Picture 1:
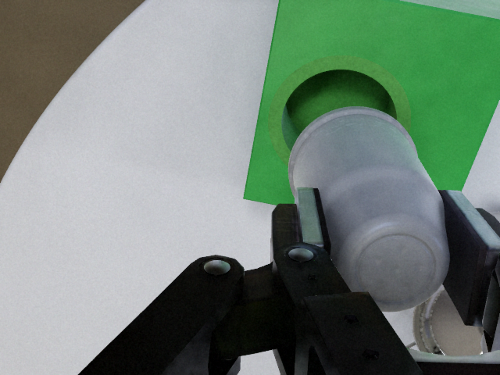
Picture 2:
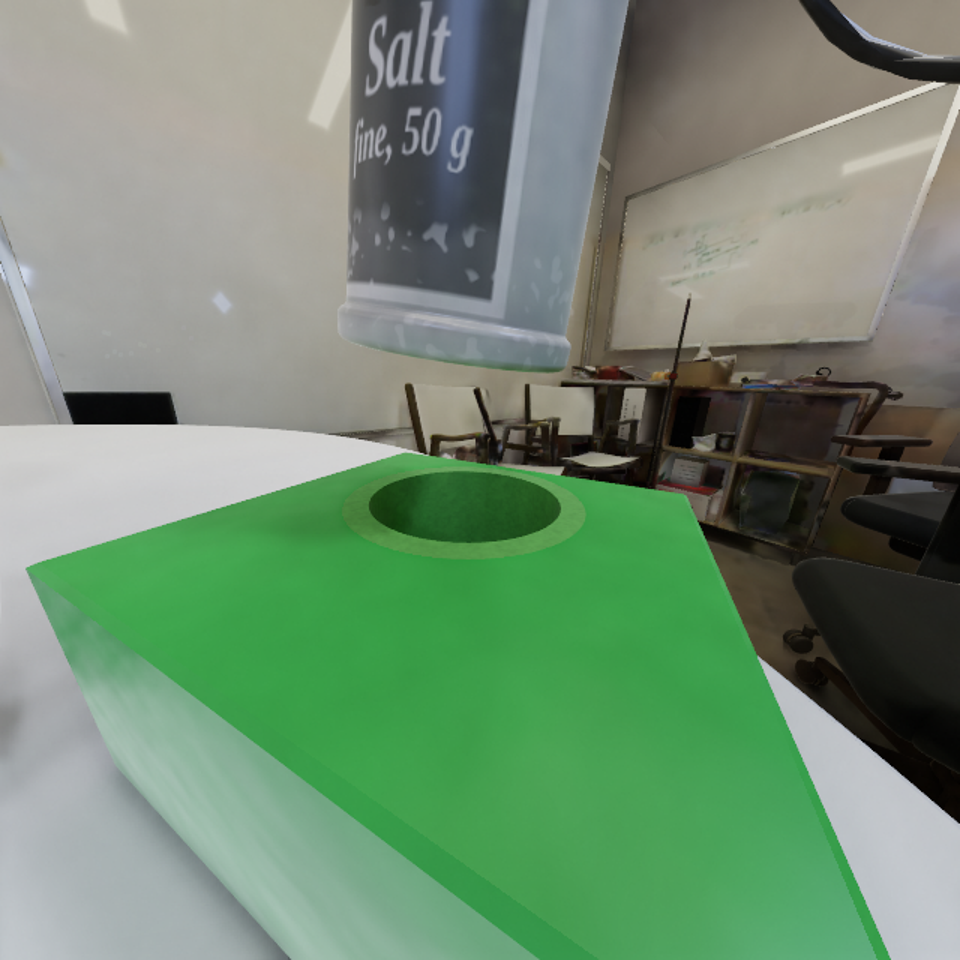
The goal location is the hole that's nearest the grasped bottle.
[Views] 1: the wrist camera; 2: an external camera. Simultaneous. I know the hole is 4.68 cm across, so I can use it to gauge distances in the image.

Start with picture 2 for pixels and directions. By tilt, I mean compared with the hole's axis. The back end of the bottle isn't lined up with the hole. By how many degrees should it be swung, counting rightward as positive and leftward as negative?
-6°

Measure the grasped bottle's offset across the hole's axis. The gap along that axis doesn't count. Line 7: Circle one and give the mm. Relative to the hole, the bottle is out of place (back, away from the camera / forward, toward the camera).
Forward, toward the camera, 3.2 mm

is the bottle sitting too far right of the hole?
no

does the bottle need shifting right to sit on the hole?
yes

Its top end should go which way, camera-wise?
Away from the camera.

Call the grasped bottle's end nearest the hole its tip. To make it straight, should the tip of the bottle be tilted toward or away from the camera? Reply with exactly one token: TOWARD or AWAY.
TOWARD
